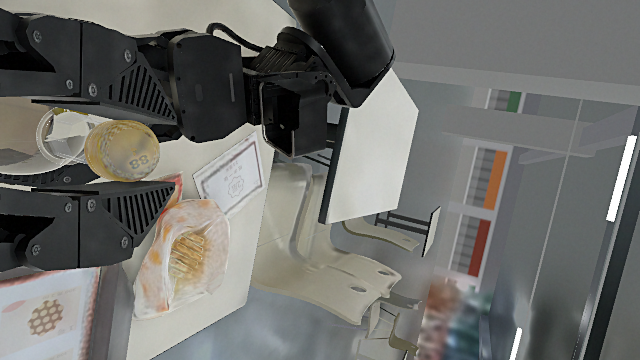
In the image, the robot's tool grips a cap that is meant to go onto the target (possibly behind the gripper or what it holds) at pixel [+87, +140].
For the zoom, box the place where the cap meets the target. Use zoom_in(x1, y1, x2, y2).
zoom_in(20, 60, 180, 220)
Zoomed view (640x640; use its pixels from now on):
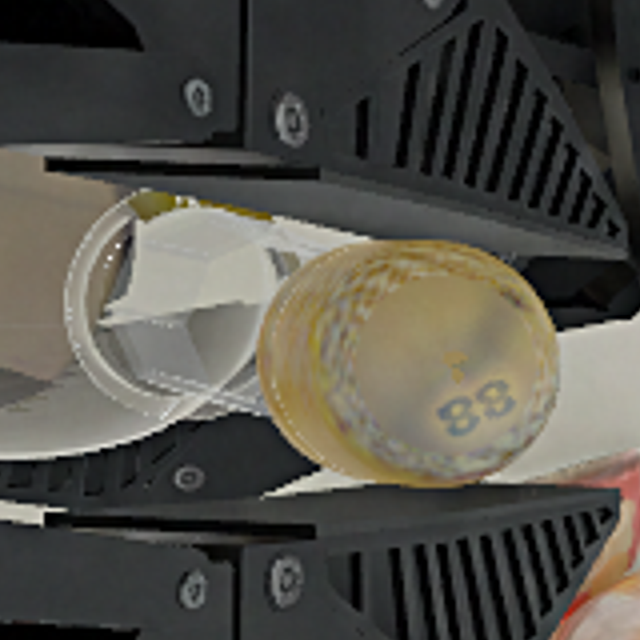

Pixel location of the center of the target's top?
(271, 322)

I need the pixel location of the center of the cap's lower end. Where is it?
(386, 362)

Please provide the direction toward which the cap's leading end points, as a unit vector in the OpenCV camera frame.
[-0.78, -0.07, 0.62]

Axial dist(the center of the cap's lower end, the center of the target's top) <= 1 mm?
no

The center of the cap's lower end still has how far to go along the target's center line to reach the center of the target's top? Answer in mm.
18 mm

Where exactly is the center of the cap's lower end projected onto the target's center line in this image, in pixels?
(367, 343)

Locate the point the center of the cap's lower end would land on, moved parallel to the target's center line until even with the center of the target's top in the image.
(291, 340)

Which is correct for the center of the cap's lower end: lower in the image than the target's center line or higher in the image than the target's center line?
lower

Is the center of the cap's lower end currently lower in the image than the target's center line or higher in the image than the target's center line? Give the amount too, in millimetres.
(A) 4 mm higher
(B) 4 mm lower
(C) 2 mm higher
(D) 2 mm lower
D

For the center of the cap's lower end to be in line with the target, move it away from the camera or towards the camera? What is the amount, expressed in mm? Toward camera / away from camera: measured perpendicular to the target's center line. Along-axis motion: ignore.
3 mm towards

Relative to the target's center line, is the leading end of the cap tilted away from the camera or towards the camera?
away

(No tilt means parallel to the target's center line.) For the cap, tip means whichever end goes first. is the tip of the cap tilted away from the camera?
yes

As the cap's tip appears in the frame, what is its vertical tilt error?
Tip tilted down
